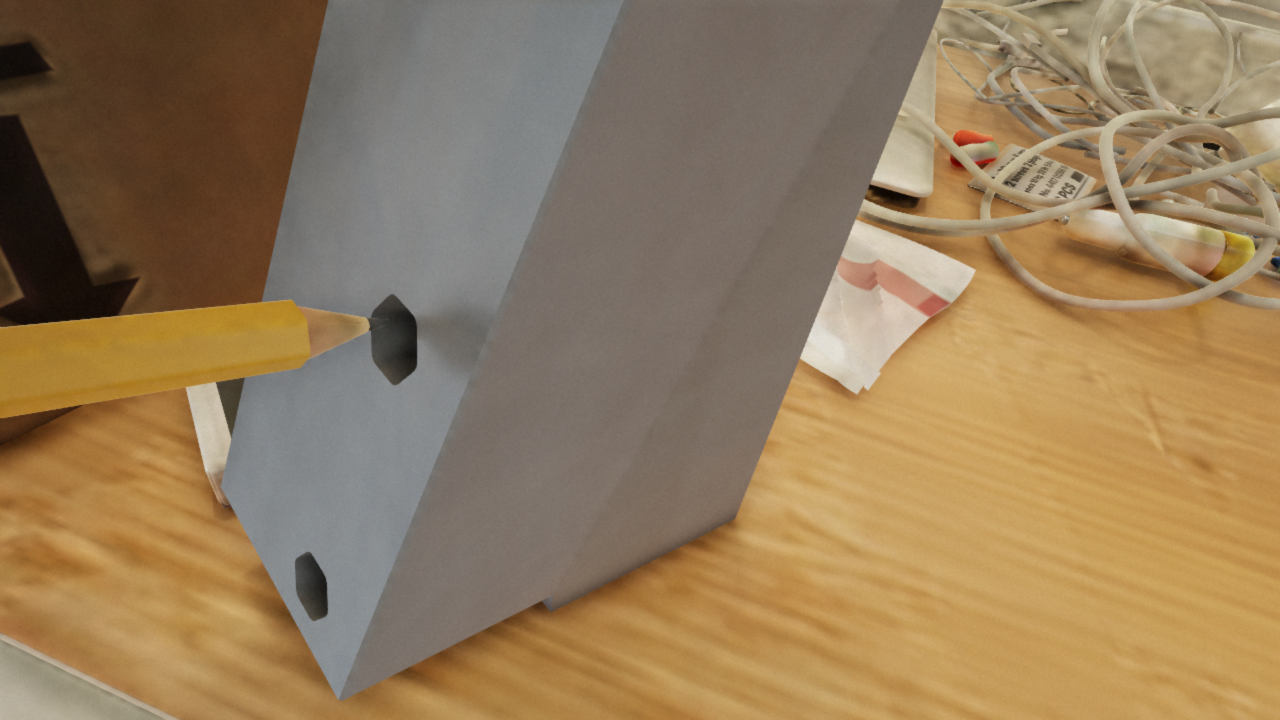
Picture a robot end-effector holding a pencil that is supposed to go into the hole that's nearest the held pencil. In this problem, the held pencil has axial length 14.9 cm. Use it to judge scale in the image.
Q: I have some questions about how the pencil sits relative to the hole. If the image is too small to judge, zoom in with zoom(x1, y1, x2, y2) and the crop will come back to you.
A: zoom(110, 70, 530, 490)
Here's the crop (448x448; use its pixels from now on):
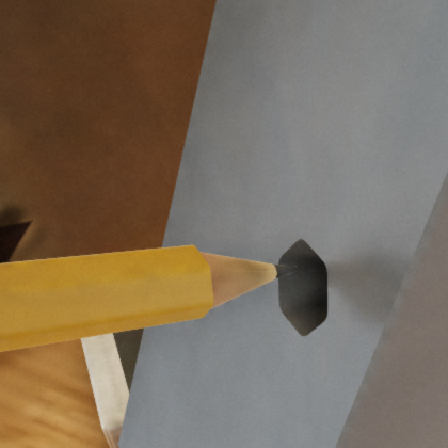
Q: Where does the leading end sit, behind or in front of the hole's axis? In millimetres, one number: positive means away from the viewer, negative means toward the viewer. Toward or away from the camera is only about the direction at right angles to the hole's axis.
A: -1.7
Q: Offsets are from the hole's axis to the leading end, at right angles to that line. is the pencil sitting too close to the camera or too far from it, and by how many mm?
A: too close to the camera, 1.7 mm
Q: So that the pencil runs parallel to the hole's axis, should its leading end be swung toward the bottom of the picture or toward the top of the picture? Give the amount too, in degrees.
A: 3° down
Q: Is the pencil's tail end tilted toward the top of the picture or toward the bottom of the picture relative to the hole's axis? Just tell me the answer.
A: down
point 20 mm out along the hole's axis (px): (127, 303)
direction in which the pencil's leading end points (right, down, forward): [0.66, -0.16, 0.74]
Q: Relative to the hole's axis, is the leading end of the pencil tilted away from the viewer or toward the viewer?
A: toward
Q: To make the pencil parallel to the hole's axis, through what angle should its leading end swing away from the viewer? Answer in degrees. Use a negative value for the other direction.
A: +3
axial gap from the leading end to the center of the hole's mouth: 1.4 mm
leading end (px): (297, 268)
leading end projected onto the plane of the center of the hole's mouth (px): (307, 267)
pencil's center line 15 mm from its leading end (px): (166, 285)
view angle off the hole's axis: 59°
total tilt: 4°
